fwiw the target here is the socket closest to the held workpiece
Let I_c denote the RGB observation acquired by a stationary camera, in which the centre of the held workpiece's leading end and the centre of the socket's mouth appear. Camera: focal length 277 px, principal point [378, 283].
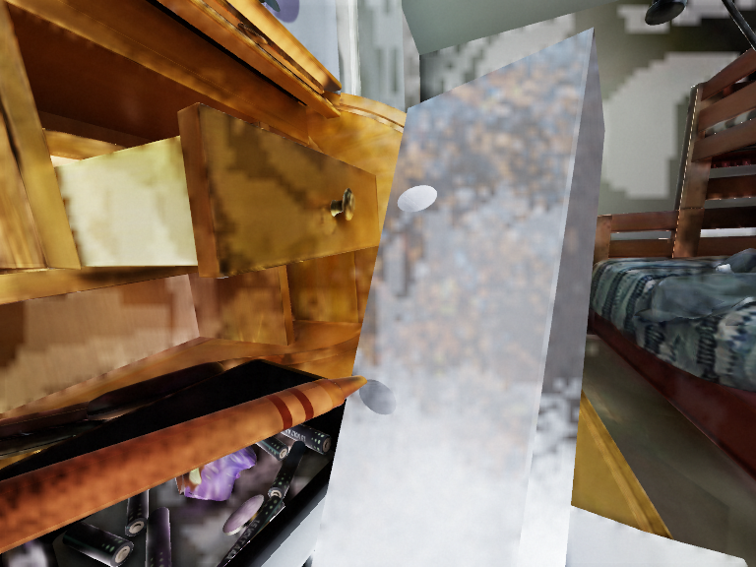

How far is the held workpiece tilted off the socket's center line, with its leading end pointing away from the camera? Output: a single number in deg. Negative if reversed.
-6

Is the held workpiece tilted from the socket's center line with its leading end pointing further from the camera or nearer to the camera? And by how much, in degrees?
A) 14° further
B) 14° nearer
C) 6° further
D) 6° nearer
D

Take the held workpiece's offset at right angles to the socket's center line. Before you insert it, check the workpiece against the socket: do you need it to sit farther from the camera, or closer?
Closer

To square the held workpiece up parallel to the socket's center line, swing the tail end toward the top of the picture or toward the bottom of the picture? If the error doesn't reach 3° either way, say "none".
up

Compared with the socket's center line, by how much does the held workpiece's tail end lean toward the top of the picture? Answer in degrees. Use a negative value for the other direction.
-12
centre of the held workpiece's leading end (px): [362, 379]
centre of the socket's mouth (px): [376, 396]
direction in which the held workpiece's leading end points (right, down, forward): [0.70, -0.02, 0.72]
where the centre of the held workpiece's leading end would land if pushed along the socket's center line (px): [371, 378]
